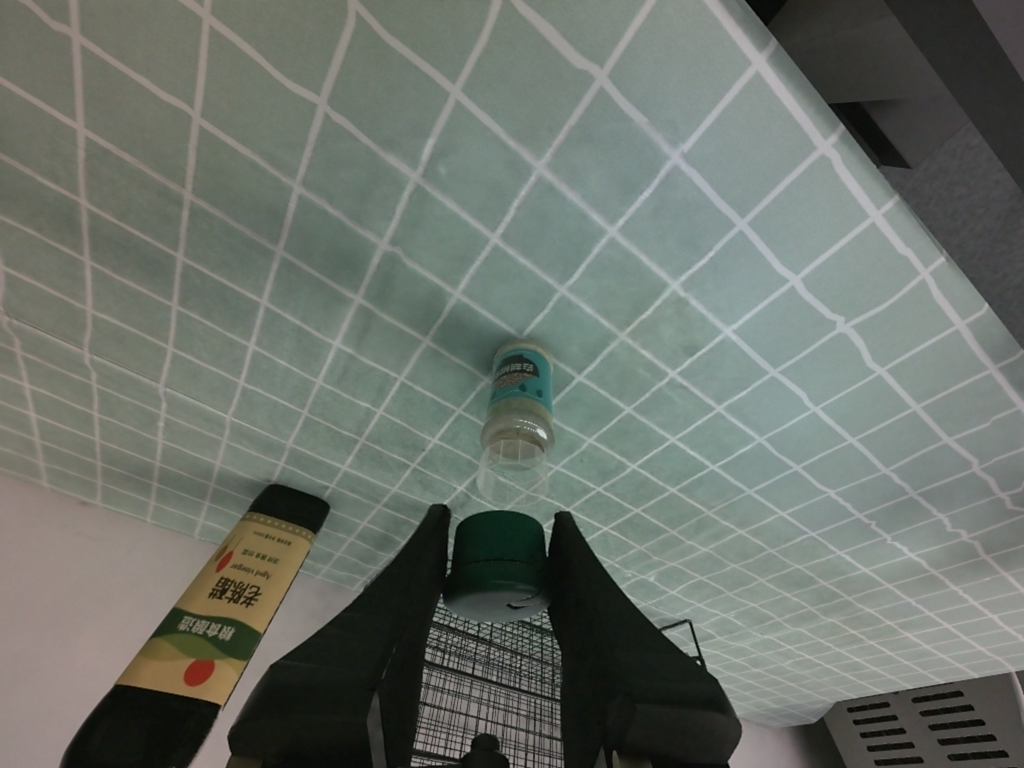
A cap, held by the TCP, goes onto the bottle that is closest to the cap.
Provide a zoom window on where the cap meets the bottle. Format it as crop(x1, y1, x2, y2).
crop(380, 410, 620, 650)
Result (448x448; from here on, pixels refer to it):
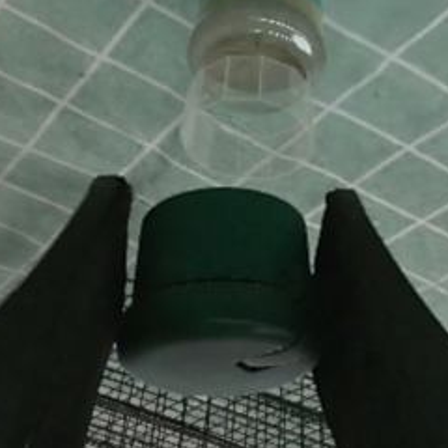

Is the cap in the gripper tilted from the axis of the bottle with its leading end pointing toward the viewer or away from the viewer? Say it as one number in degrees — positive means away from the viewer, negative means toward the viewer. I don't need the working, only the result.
-3.6

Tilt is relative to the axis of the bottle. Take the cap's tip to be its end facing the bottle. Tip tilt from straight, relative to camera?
3.6° toward the camera.

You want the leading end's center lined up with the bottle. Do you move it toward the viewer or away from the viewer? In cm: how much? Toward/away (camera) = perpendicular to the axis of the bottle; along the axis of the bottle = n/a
0.29 cm away

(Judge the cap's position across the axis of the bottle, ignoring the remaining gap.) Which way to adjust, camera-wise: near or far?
Far.

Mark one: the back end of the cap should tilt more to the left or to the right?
left

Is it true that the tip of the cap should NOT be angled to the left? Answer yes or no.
yes

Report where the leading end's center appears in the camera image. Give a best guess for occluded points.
[224, 229]

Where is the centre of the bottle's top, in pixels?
[247, 142]

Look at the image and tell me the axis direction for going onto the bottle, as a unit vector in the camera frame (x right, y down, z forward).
[0.07, -0.59, 0.80]

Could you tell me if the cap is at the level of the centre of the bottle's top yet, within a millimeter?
No

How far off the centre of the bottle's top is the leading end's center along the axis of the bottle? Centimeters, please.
2.38 cm

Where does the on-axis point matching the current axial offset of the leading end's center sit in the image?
[239, 239]

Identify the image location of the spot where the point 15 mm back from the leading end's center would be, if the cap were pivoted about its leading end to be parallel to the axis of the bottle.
[216, 306]

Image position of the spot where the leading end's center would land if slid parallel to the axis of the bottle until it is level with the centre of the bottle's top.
[234, 132]
